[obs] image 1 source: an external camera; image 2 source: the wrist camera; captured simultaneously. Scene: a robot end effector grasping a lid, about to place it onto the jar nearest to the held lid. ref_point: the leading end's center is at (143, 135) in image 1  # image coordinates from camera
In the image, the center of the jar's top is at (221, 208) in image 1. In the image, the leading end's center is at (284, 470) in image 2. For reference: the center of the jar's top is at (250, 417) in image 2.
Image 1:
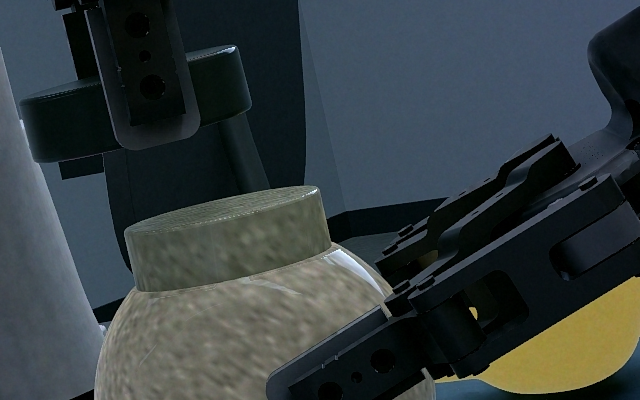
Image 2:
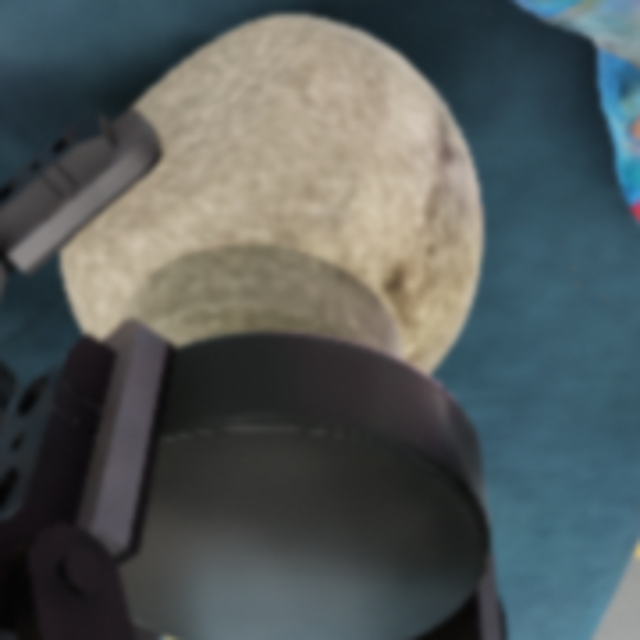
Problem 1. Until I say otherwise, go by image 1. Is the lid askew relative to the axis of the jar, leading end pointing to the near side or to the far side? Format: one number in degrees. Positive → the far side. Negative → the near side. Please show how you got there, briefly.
If it were straight, the lid would be seen about 86° from end-on
It's seen about 86° from end-on
Its rear end leans 86 - 86 = 0°
So: 0
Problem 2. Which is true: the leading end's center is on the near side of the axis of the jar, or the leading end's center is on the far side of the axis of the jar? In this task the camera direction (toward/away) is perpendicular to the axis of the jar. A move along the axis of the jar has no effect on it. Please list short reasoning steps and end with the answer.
Image 1: leading end at (143, 135), jar at (221, 208)
Image 2: leading end at (284, 470), jar at (250, 417)
Let g be the gap along the axis, d the offset away from image 1's camera, and s the offset to the right in image 1
s ≈ -16.1 mm
In image 1 it looks 23.6 mm out along the axis: 1.0 g + 0.1 d = 23.6
In image 2 it looks 6.2 mm across the axis (right is positive): 0.72 d - 0.69 s = 6.2
Solving: g = 24.3 mm, d = -6.8 mm
So: Near side
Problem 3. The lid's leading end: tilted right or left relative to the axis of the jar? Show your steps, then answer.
Leading end at (143, 135)
10 mm back along its center line: (134, 99)
If it were straight, that would be at (135, 99)
The difference has a component of 1.1 px left
At about 3.73 px/mm, that's 1.1 / 3.73 = 0.3 mm
Its rear end leans asin(0.3 / 10) = 2° that way, so its leading end points right
So: Right
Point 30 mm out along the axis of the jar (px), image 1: (196, 100)
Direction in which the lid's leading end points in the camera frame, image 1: [0.24, 0.96, 0.11]
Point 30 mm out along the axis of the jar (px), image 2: (234, 553)
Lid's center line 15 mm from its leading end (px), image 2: (279, 548)
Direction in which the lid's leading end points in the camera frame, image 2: [0.03, -0.53, 0.85]
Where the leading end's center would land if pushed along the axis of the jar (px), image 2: (294, 359)
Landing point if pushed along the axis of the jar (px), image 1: (163, 223)
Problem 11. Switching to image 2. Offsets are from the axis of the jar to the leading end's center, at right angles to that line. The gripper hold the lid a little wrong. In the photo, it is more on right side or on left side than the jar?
Right side
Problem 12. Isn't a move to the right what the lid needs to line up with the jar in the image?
No
